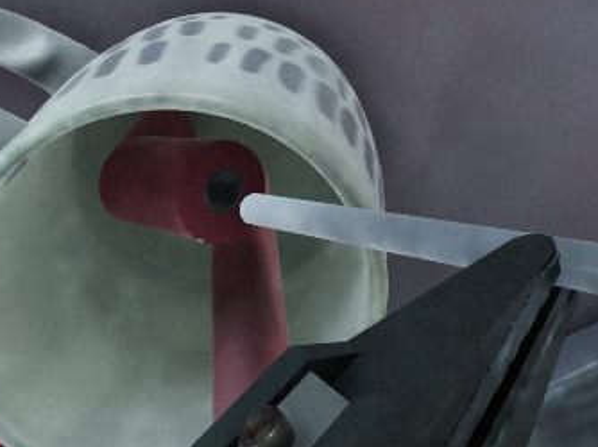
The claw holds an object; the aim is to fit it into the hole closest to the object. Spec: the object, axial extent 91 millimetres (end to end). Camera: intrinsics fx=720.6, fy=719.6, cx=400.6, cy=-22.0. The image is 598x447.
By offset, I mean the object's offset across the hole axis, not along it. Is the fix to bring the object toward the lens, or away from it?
Away from the lens, 2.6 mm.
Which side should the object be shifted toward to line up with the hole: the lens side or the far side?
the far side
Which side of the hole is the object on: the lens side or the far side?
the lens side
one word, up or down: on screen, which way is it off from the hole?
down
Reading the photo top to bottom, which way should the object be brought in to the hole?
Toward the top
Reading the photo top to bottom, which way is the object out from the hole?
Toward the bottom
